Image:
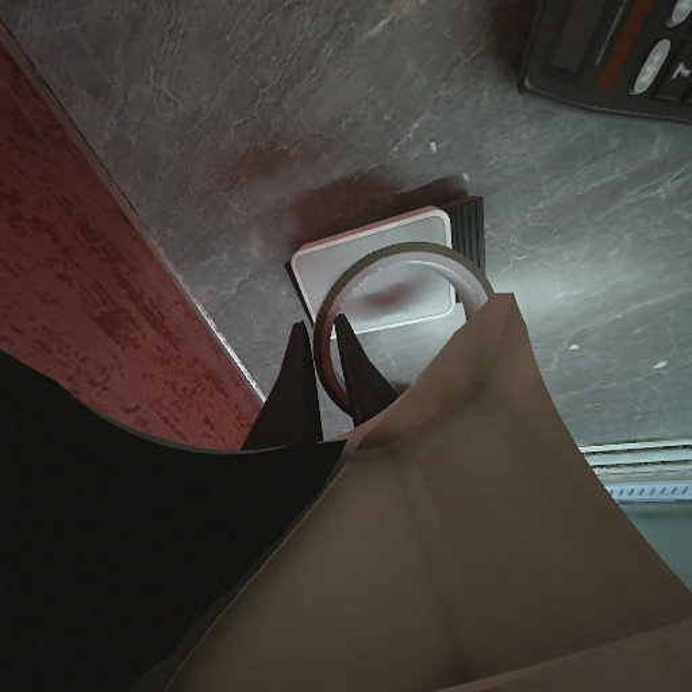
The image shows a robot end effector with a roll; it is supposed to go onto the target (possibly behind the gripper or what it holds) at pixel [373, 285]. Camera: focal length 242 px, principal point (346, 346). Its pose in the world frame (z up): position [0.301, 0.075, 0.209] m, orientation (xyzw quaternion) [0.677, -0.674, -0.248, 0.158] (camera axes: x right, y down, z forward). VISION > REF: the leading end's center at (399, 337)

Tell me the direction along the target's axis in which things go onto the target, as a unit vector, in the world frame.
[0.00, 0.00, -1.00]

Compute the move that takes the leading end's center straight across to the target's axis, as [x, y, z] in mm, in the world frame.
[11.5, 15.2, 0.0]

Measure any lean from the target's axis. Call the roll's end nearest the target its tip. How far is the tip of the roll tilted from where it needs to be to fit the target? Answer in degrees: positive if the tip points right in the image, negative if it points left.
-16°

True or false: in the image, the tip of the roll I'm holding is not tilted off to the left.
False

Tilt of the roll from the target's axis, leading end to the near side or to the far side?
Far side

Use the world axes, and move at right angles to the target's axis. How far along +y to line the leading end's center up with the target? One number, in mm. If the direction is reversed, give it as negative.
15.2

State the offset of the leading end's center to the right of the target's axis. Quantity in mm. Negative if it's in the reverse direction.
14.3

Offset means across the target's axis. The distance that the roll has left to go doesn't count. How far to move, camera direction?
12.6 mm toward the camera.

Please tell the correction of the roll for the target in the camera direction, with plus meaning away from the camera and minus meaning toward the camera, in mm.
-12.6 mm
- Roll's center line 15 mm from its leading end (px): (409, 345)
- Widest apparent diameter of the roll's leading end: 174 px
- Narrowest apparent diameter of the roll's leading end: 158 px
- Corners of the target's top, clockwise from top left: (285, 254), (450, 203), (457, 315), (321, 341)
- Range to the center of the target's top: 16.9 cm
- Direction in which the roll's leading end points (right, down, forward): [-0.12, -0.28, 0.95]

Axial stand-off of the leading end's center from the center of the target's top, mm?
Unclear at this size: roughly 40 to 58 mm. A closer look would help.
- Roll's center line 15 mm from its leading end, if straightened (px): (400, 354)
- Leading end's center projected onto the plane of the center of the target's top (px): (395, 301)
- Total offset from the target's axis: 19.1 mm
